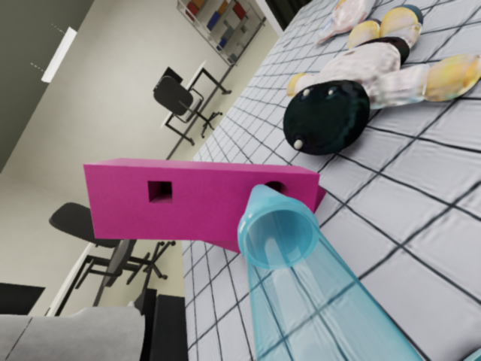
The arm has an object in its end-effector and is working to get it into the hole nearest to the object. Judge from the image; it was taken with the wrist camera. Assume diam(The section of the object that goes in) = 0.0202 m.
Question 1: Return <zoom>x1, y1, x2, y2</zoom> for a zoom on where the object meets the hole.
<zoom>200, 150, 340, 290</zoom>
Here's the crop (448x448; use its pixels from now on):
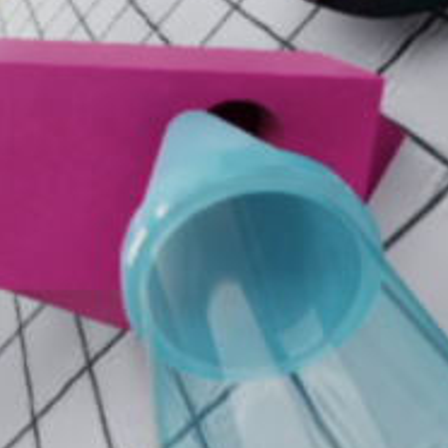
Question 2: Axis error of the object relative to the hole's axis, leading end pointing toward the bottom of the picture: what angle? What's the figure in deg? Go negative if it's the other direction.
-7
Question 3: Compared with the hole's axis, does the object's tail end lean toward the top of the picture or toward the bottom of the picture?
Down
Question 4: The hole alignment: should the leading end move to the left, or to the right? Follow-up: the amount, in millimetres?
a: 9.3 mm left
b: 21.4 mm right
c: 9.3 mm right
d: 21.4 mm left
c
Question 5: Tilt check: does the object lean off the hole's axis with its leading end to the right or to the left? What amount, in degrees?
Left, 1°
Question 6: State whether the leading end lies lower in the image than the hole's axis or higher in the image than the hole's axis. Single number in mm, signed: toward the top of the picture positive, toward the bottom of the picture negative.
3.7
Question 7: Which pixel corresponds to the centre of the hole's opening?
(235,148)
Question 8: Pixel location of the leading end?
(192,134)
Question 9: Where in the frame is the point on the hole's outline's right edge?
(284,147)
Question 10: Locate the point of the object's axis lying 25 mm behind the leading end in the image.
(218,197)
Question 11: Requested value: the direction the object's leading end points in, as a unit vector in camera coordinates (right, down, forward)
[-0.06, -0.34, 0.94]
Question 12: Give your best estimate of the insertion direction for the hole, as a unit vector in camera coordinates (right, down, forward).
[-0.05, -0.23, 0.97]
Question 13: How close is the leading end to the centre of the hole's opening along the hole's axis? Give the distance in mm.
1.8 mm
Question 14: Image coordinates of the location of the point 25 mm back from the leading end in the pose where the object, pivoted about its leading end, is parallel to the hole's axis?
(218,181)
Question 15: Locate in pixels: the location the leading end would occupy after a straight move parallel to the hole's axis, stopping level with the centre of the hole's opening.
(191,132)
